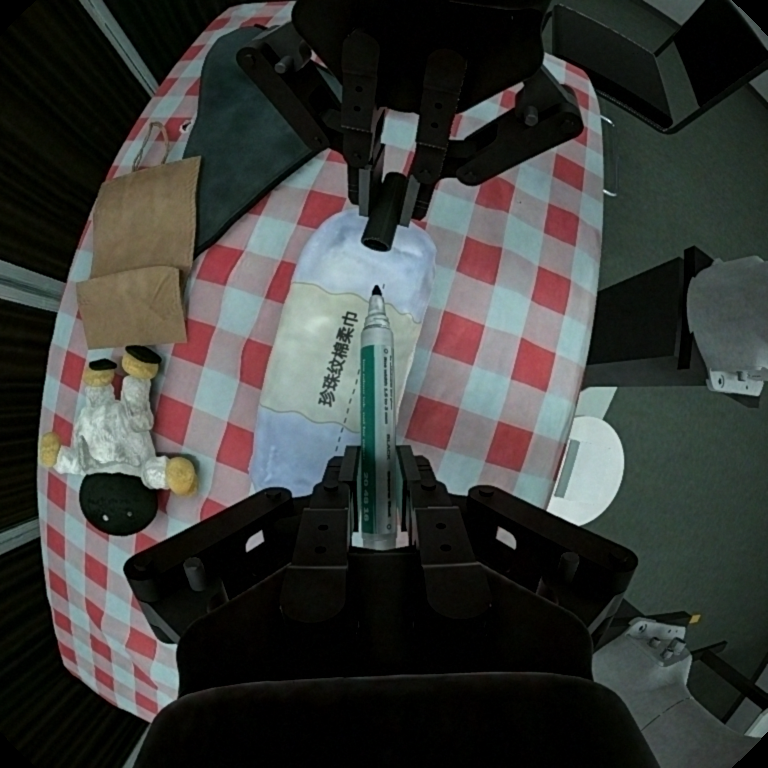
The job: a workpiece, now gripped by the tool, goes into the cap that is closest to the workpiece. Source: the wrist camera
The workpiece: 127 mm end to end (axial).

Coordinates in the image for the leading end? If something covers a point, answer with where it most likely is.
[376, 285]
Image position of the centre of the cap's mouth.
[375, 245]
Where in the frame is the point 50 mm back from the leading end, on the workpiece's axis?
[377, 380]
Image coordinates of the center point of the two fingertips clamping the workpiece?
[378, 472]
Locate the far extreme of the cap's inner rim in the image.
[374, 249]
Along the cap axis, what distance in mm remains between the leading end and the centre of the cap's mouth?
19.5 mm
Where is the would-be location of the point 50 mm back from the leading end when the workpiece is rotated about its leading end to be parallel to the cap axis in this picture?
[349, 380]
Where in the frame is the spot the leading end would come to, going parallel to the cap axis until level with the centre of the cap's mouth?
[386, 251]
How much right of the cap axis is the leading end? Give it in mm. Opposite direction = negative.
+6.3
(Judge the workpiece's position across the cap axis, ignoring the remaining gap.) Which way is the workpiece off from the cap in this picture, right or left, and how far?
Right, 6.3 mm
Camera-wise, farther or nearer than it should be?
Farther
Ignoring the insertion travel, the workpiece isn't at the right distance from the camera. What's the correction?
Bring it closer to the camera.
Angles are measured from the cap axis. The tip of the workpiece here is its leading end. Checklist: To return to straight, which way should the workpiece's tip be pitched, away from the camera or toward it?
The tip should be pitched 16° toward the camera.
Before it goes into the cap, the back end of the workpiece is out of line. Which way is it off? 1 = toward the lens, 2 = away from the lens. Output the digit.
1
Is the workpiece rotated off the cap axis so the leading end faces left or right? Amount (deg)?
Left, 14°
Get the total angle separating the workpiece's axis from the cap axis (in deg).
21°
